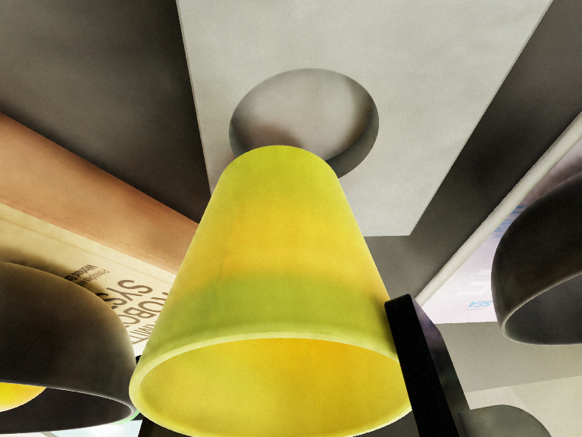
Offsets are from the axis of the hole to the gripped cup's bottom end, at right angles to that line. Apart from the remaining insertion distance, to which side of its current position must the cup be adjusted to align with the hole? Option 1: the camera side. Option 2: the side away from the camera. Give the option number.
1

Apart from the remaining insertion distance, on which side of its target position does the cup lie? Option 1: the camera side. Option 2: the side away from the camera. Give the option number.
2

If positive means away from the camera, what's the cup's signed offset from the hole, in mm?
+27 mm

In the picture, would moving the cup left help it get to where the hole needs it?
No

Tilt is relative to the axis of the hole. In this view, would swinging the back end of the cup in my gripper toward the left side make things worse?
Yes

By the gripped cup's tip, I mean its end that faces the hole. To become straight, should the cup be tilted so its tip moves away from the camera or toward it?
It should be tilted so its tip moves toward the camera.

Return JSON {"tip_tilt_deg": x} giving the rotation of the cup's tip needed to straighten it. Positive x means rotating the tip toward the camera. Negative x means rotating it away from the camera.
{"tip_tilt_deg": 11}
